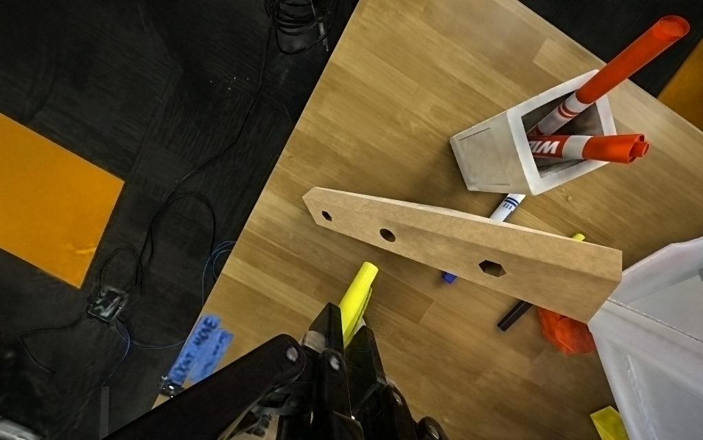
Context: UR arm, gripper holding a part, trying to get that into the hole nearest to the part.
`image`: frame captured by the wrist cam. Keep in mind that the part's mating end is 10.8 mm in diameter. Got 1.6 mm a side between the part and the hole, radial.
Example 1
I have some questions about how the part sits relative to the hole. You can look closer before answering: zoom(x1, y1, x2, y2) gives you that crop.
zoom(320, 220, 450, 350)
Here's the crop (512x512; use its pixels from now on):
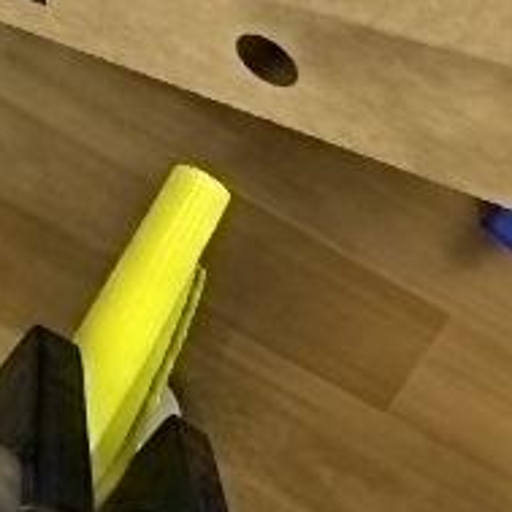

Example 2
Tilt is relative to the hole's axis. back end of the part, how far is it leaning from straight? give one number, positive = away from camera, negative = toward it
+6°
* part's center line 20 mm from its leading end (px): (144, 286)

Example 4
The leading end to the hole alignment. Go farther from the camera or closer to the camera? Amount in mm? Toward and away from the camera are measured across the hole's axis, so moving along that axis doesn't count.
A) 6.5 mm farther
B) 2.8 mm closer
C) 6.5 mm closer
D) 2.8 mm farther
A
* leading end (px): (203, 181)
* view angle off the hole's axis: 59 degrees
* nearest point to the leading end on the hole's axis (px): (175, 178)
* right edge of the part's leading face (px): (230, 198)
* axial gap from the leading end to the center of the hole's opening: 31.0 mm
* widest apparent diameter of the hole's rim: 73 px
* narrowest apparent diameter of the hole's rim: 37 px

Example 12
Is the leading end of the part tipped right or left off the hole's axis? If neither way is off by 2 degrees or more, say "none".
left

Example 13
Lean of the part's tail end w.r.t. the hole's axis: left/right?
right
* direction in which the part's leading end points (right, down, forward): [0.51, -0.76, 0.41]
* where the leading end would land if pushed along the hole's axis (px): (295, 59)

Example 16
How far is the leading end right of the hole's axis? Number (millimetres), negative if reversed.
+4.1

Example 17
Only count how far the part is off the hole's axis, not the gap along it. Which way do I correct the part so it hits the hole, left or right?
left
